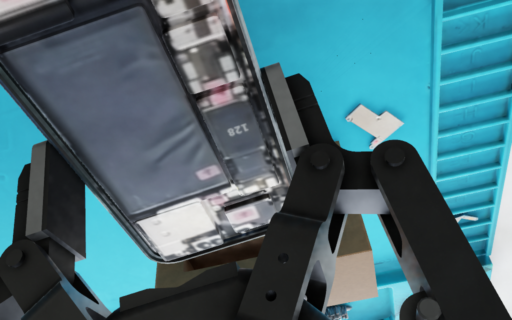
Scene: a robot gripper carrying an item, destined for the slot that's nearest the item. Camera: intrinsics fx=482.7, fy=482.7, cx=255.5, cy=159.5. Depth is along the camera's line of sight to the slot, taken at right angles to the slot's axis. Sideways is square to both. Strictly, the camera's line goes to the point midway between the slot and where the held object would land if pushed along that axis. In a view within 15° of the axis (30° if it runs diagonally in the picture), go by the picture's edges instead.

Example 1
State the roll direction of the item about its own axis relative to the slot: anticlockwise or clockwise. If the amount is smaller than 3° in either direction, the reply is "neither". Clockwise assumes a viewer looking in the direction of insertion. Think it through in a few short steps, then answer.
Across its leading end, its midline runs from (170, 259) to (293, 220)
Matched to the slot, that would run from (170, 254) to (295, 225)
So it's rolled about 5° anticlockwise
Answer: Anticlockwise
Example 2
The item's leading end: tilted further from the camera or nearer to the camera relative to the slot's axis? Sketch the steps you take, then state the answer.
Leading end at (231, 240)
50 mm back along its center line: (193, 172)
If it were straight, that would be at (196, 164)
The difference has a component of 5.2 px nearer to the camera
At about 1.71 px/mm, that's 5.2 / 1.71 = 3.0 mm
Its back end leans asin(3.0 / 50) = 3° that way, so its leading end points further from the camera
Answer: Further
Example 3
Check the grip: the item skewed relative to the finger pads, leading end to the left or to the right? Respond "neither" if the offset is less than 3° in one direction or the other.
neither
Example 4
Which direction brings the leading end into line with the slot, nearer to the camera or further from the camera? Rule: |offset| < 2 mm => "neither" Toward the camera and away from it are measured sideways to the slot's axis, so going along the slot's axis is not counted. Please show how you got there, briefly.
Leading end at (231, 240), slot at (255, 248)
Gap along the axis ≈ 22.5 mm
Pushed straight in, it lands at (244, 266)
Its miss has a component of 11.9 px nearer to the camera
Scale that way ≈ 1.65 px/mm
Offset = 11.9 / 1.65 = 7.2 mm
Answer: Further
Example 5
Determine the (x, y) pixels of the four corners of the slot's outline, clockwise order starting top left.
(183, 255), (328, 224), (332, 241), (183, 272)
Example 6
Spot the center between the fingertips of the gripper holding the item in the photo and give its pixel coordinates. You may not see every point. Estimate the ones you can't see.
(165, 116)
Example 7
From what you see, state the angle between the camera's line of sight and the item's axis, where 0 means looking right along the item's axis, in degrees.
36
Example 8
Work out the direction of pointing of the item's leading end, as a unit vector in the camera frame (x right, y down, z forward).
[0.26, 0.64, 0.72]
